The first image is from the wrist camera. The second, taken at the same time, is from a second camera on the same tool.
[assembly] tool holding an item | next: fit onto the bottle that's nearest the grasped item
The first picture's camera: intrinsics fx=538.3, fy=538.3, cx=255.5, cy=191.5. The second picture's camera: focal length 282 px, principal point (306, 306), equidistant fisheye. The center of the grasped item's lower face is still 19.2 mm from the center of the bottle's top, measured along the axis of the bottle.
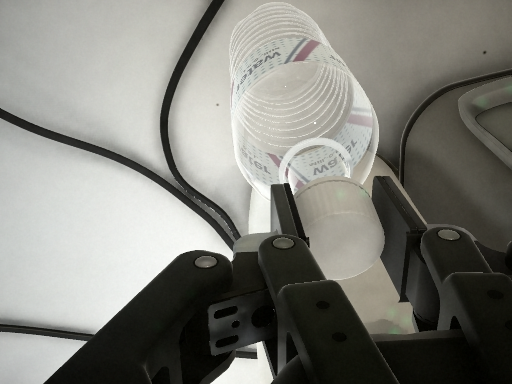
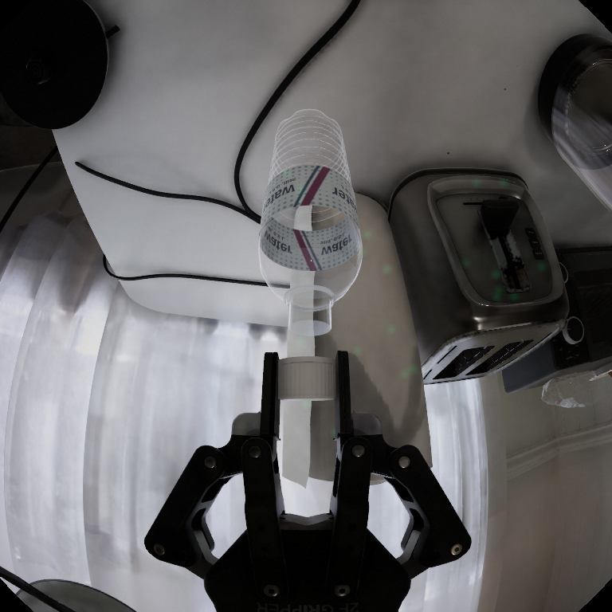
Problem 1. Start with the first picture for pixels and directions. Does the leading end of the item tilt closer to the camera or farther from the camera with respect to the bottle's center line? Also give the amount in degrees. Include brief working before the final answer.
Leading end at (329, 211)
10 mm back along its center line: (335, 231)
If it were straight, that would be at (334, 228)
The difference has a component of 2.4 px farther from the camera
At about 2.67 px/mm, that's 2.4 / 2.67 = 0.9 mm
Its rear end leans asin(0.9 / 10) = 5° that way, so its leading end points closer to the camera
=> 5° closer
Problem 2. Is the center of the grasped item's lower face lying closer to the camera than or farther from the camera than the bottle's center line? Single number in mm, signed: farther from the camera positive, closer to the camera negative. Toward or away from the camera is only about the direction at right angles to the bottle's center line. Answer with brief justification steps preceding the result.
The first picture: leading end at (329, 211), bottle at (323, 195)
The second picture: leading end at (306, 361), bottle at (309, 328)
Let g be the gap along the axis, d the offset away from the first picture's camera, and s the offset to the right in the first picture
s ≈ 0.2 mm
In the first picture it looks 5.6 mm out along the axis: 0.53 g + 0.85 d = 5.6
In the second picture it looks 15.8 mm out along the axis: 0.93 g + 0.35 d - 0.12 s = 15.8
Solving: g = 19.0 mm, d = -5.3 mm
=> -5.3
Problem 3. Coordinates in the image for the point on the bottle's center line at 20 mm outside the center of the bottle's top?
(333, 226)
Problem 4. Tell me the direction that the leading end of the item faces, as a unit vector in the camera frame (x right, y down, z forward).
[-0.07, -0.58, 0.81]
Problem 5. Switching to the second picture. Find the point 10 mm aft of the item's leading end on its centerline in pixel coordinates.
(306, 382)
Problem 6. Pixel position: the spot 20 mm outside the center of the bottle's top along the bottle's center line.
(309, 366)
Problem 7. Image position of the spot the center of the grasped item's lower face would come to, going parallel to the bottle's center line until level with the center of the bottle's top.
(306, 324)
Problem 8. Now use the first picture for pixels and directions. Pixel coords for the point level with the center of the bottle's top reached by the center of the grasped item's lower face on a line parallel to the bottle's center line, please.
(319, 182)
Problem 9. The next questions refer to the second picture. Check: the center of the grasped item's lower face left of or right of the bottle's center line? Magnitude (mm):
1.6 mm left
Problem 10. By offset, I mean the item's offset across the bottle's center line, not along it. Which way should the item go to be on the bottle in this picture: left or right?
right
